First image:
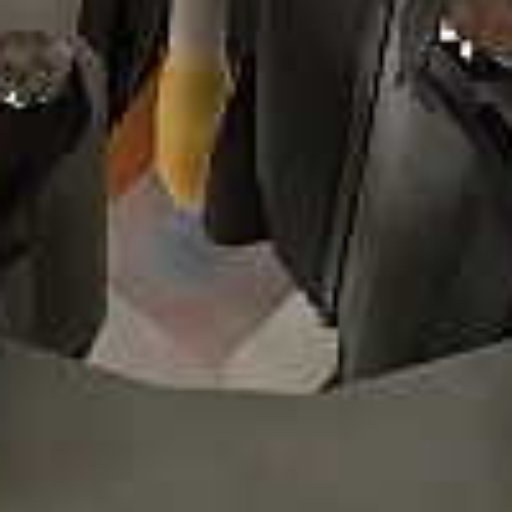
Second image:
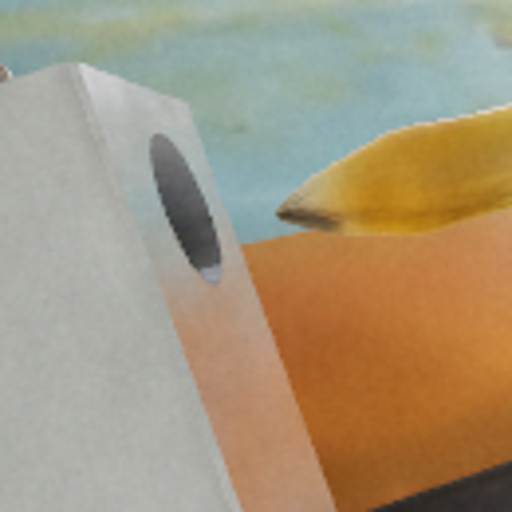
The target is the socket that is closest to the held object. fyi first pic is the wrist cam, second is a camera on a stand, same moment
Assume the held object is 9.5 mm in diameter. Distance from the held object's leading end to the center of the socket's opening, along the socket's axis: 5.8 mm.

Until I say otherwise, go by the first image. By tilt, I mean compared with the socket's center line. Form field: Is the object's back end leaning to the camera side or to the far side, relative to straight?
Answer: The back end leans 8° to the far side.
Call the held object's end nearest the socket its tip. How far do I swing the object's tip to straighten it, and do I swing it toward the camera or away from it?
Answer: 8°, away from the camera
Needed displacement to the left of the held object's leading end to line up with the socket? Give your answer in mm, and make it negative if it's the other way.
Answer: 0.1
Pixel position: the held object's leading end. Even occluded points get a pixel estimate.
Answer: (190, 211)
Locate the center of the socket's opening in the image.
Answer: (187, 254)
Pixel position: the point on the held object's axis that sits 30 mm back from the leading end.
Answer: (198, 59)
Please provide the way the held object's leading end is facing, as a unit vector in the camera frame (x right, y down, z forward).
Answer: [-0.02, 0.61, 0.80]
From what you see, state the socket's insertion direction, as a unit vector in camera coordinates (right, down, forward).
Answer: [-0.01, 0.50, 0.87]
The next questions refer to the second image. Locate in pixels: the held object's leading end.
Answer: (273, 215)
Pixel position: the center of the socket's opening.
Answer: (187, 209)
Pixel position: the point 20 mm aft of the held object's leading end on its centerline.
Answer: (503, 161)
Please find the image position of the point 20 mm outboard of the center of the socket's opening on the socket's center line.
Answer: (420, 127)
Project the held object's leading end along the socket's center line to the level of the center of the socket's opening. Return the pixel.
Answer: (206, 240)
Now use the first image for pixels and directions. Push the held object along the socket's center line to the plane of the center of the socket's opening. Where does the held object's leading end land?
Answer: (189, 232)
